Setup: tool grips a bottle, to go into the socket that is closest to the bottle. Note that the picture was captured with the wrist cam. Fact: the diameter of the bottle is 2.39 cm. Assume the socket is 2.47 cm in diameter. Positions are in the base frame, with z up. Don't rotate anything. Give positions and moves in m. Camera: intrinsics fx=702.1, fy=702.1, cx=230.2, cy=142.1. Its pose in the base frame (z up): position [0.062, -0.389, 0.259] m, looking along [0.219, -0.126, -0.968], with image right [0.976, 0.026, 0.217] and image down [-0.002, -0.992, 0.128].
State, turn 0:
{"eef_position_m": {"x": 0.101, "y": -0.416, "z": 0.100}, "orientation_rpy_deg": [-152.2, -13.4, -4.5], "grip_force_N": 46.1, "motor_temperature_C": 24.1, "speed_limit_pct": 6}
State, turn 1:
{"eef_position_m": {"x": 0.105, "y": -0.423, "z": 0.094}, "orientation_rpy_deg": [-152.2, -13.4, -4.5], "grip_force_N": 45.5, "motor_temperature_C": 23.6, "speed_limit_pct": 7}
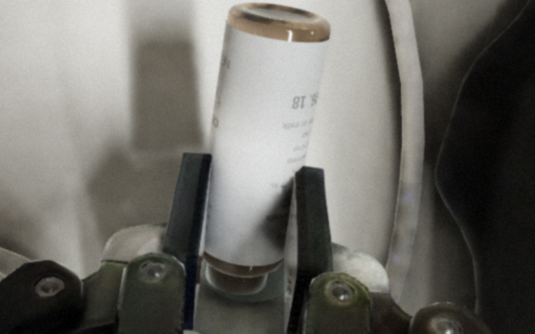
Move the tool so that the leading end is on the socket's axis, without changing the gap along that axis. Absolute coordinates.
{"x": 0.109, "y": -0.421, "z": 0.090}

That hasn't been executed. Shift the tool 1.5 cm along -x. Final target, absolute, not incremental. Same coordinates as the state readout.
{"x": 0.090, "y": -0.423, "z": 0.094}
